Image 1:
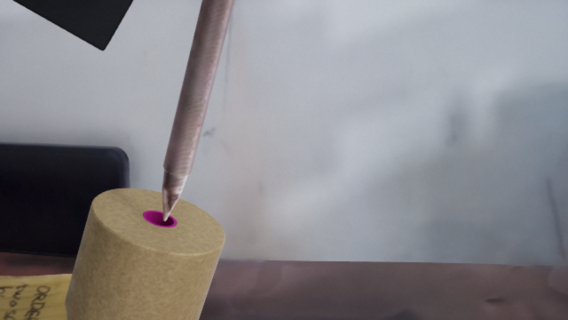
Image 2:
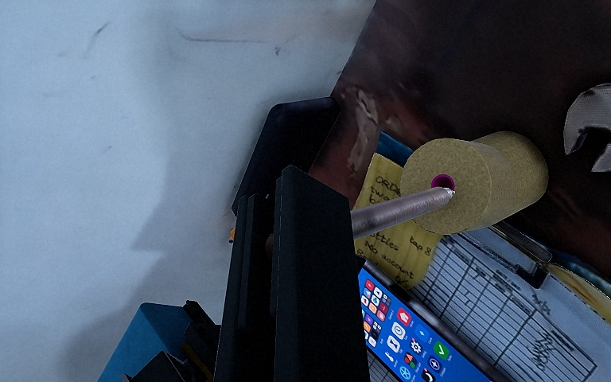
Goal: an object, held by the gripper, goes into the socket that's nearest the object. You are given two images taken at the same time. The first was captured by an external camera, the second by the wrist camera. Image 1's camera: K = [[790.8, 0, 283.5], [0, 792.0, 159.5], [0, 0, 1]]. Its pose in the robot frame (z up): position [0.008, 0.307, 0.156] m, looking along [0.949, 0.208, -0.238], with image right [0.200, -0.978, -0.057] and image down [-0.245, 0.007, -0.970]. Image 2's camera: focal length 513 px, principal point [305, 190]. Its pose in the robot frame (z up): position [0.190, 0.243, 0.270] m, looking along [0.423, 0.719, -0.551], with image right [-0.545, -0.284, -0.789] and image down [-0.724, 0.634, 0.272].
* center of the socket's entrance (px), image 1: [160, 218]
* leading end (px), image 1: [164, 220]
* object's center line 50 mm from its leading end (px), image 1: [196, 89]
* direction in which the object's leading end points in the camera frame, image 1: [-0.27, 0.88, 0.40]
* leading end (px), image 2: [454, 192]
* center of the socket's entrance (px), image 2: [442, 186]
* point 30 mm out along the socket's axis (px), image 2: [415, 186]
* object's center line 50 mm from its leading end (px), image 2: [413, 205]
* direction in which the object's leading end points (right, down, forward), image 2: [0.57, -0.11, 0.81]
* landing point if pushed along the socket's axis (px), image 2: [456, 192]
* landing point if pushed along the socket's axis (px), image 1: [161, 229]
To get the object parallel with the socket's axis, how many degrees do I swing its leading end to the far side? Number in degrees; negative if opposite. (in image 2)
-3
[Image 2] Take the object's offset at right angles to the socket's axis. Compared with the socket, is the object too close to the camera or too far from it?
Too close
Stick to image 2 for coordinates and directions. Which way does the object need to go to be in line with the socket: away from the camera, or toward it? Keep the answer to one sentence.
It needs to go away from the camera.
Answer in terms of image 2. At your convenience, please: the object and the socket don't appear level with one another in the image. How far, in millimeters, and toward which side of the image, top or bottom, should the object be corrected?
Toward the top, 3 mm
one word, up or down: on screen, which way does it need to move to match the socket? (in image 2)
up
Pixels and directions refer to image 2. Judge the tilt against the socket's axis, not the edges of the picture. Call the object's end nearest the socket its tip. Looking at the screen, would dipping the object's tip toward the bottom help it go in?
Yes
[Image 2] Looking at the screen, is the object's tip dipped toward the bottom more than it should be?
No
